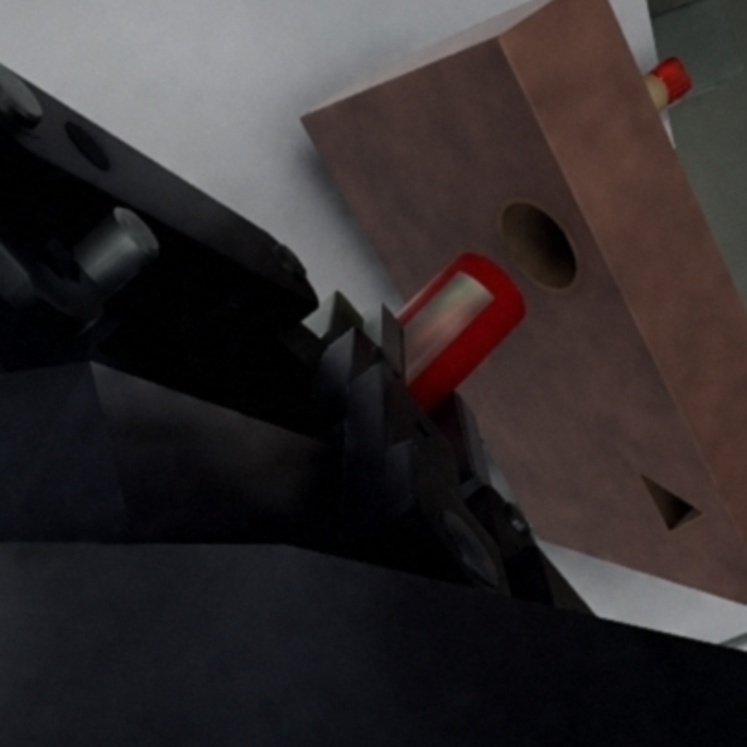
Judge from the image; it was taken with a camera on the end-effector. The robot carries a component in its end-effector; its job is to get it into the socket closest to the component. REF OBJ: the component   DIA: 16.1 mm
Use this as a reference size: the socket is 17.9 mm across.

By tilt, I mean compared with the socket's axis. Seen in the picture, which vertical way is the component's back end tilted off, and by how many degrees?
Down, 6°
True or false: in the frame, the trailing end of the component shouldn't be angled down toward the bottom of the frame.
True
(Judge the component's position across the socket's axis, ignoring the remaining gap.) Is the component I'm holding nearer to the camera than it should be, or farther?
It's farther than it should be.
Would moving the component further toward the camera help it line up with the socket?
Yes
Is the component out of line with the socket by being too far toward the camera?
No
